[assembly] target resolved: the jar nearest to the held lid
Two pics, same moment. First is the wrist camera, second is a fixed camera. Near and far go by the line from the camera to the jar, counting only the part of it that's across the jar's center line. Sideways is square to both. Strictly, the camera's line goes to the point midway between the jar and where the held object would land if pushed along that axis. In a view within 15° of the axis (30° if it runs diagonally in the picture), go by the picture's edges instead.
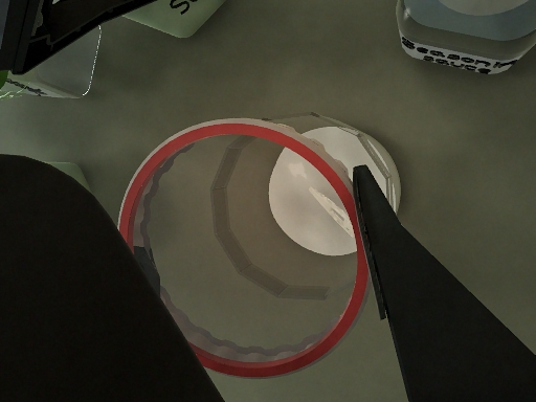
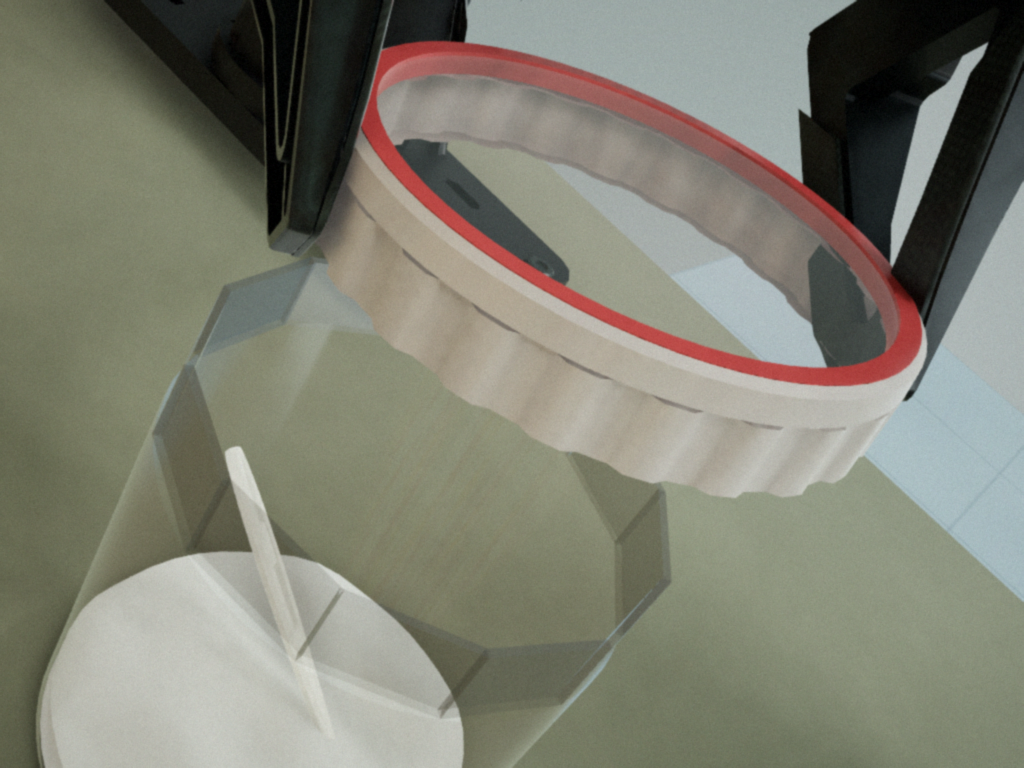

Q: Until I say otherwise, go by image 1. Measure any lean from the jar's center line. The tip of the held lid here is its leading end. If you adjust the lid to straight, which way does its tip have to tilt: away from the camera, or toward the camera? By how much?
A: Toward the camera, 4.6 degrees
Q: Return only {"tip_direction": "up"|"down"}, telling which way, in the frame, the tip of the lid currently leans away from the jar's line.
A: {"tip_direction": "up"}
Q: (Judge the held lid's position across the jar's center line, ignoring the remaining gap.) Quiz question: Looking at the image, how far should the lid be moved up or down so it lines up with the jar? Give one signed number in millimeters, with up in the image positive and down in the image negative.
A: +4 mm
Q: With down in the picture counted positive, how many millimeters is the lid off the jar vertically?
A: 4 mm
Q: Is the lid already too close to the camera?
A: No
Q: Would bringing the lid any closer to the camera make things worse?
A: No
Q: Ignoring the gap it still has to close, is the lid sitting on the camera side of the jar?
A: No
